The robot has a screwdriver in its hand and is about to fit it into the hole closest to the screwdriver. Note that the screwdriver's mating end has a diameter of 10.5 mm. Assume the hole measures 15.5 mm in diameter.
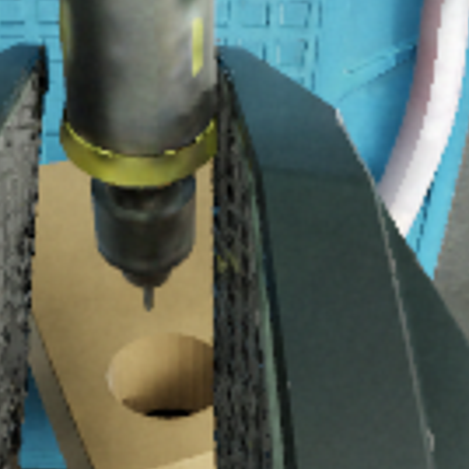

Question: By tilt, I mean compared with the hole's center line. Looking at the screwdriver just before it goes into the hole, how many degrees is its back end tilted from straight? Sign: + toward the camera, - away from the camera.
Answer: +14°
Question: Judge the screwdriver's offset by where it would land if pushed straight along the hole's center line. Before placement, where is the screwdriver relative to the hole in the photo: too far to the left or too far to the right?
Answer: It's too far to the left.
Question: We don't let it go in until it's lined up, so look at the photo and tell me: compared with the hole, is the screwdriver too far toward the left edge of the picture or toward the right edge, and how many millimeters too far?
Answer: Toward the left edge, 2 mm
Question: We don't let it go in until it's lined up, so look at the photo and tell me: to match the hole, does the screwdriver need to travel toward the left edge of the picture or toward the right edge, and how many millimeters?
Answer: Toward the right edge, 2 mm
